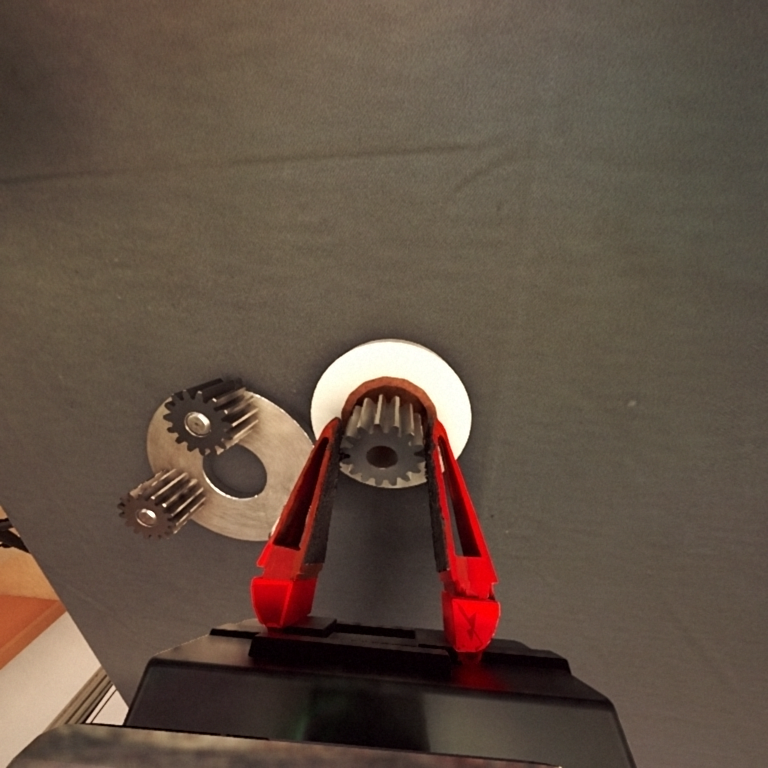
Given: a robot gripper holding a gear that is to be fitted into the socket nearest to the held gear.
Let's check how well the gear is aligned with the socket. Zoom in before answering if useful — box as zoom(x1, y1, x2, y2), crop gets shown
zoom(330, 360, 470, 500)
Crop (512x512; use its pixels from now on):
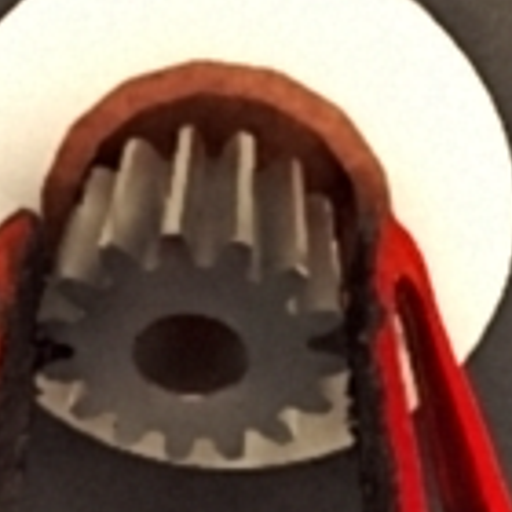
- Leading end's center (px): (202, 239)
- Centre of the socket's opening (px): (215, 230)
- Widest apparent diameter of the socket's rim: 290 px
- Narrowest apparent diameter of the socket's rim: 259 px
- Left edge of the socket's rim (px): (72, 209)
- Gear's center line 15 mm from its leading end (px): (195, 304)
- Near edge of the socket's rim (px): (235, 93)
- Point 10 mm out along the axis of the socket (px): (211, 260)
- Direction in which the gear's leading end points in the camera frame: [0.07, -0.47, 0.88]
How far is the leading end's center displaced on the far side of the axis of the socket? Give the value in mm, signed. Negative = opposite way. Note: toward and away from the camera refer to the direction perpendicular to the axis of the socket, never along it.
-1
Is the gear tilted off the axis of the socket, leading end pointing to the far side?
No
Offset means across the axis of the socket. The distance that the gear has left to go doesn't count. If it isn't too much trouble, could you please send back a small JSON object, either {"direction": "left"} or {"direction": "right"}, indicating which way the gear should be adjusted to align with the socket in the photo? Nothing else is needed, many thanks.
{"direction": "right"}
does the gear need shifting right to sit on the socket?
yes
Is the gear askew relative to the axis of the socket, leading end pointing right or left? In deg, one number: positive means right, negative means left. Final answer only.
-2
